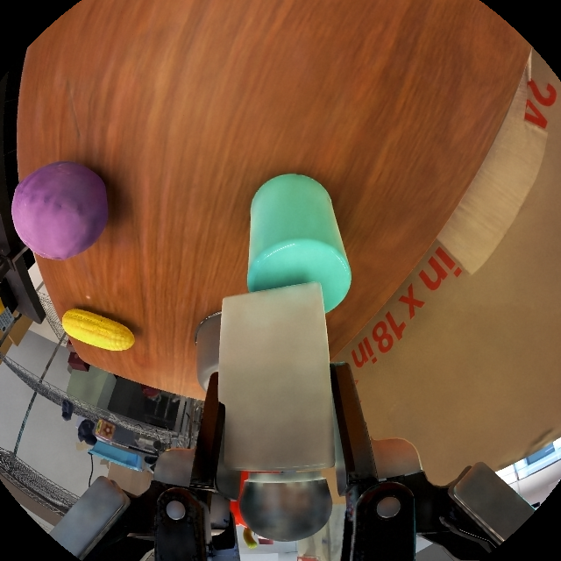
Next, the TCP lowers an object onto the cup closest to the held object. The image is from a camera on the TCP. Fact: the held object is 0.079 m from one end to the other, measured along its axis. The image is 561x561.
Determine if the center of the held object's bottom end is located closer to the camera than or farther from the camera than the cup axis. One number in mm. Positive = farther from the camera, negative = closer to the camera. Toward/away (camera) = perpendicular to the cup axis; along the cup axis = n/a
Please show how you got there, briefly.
Leading end at (280, 318), cup at (300, 287)
Gap along the axis ≈ 2.4 mm
Pushed straight on, it lands at (280, 313)
Its miss has a component of 24.7 px farther from the camera
Scale that way ≈ 1.84 px/mm
Offset = 24.7 / 1.84 = 13.4 mm
So: 13.4
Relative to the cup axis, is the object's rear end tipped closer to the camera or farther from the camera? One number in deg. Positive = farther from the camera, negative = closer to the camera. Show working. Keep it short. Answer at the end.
Leading end at (280, 318)
50 mm back along its center line: (284, 450)
If it were straight, that would be at (281, 448)
The difference has a component of 1.8 px farther from the camera
At about 0.55 px/mm, that's 1.8 / 0.55 = 3.3 mm
Its rear end leans asin(3.3 / 50) = 4° that way, so its leading end points closer to the camera
So: 4
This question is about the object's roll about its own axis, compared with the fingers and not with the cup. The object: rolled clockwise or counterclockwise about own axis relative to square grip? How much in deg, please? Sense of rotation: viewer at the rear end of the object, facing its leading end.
Counterclockwise, 6°
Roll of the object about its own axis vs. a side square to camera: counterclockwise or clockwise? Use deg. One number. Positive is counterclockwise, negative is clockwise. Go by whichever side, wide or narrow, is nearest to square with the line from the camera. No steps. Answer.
11
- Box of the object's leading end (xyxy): [221, 278, 327, 345]
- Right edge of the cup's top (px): (351, 284)
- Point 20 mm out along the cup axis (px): (304, 331)
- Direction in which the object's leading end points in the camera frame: [-0.02, -0.69, 0.72]
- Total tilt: 4°
